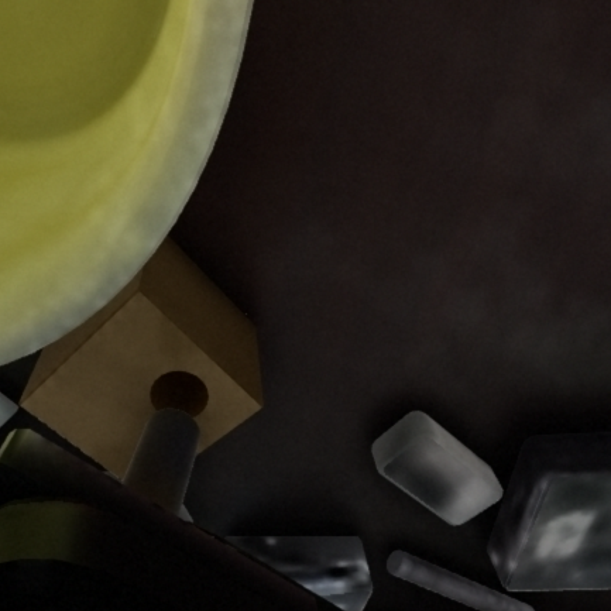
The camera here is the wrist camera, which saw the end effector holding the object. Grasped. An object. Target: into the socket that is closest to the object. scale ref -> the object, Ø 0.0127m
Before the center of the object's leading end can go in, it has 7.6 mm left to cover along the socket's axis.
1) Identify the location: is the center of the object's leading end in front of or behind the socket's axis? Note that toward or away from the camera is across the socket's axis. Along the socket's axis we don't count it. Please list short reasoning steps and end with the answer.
Leading end at (173, 430), socket at (179, 396)
Gap along the axis ≈ 7.6 mm
Pushed straight in, it lands at (175, 411)
Its miss has a component of 15.8 px away from the viewer
Scale that way ≈ 3.5 px/mm
Offset = 15.8 / 3.5 = 4.5 mm
=> behind
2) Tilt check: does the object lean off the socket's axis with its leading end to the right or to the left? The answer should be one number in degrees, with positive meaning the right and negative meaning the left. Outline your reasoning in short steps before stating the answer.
Leading end at (173, 430)
20 mm back along its center line: (154, 485)
If it were straight, that would be at (168, 489)
The difference has a component of 13.5 px to the left
At about 4.91 px/mm, that's 13.5 / 4.91 = 2.7 mm
Its rear end leans asin(2.7 / 20) = 8° that way, so its leading end points to the right
=> 8
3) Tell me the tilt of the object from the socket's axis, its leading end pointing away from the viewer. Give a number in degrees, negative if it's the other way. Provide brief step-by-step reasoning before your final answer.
Leading end at (173, 430)
20 mm back along its center line: (154, 485)
If it were straight, that would be at (168, 489)
The difference has a component of 1.7 px toward the viewer
At about 3.61 px/mm, that's 1.7 / 3.61 = 0.5 mm
Its rear end leans asin(0.5 / 20) = 1° that way, so its leading end points away from the viewer
=> 1
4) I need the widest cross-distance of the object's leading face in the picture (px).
56 px
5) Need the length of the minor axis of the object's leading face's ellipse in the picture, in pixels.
45 px
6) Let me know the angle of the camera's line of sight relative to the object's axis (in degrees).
36 degrees
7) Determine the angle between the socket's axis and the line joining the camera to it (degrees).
34 degrees
